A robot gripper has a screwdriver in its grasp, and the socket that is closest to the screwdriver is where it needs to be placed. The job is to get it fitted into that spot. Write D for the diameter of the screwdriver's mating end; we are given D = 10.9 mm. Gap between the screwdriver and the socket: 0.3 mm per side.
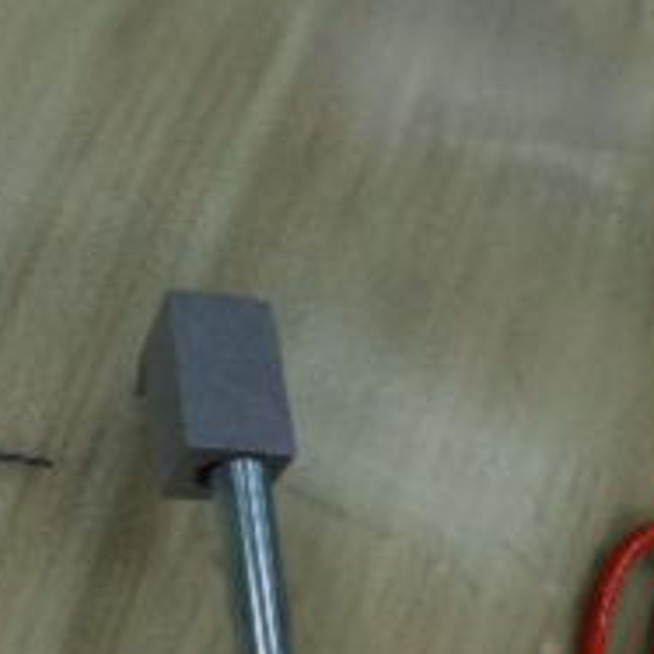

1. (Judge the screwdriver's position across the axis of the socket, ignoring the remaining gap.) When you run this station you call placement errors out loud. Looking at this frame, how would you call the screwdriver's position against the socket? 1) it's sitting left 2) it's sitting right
2
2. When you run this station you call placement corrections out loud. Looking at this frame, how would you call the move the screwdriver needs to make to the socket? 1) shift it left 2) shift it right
1
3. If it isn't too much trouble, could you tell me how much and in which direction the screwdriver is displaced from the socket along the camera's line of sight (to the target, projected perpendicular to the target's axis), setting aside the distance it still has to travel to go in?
6.8 mm toward the camera
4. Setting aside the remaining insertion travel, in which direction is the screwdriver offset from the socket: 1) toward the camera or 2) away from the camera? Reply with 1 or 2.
1
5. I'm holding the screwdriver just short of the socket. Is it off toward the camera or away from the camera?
It's off toward the camera.
